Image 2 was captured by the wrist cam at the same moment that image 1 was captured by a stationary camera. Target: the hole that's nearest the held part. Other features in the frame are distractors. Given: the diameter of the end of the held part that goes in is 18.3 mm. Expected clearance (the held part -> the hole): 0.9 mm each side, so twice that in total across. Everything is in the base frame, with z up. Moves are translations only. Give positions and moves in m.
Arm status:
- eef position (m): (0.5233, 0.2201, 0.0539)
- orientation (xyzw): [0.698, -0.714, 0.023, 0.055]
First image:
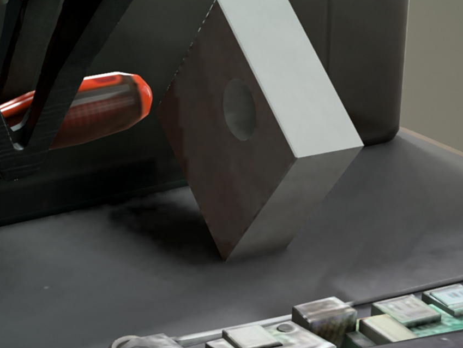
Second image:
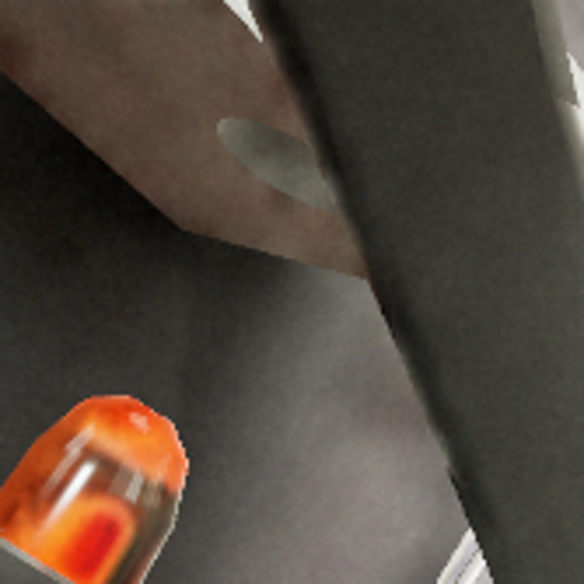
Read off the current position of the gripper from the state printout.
(0.5233, 0.2201, 0.0539)
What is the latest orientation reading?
[0.698, -0.714, 0.023, 0.055]
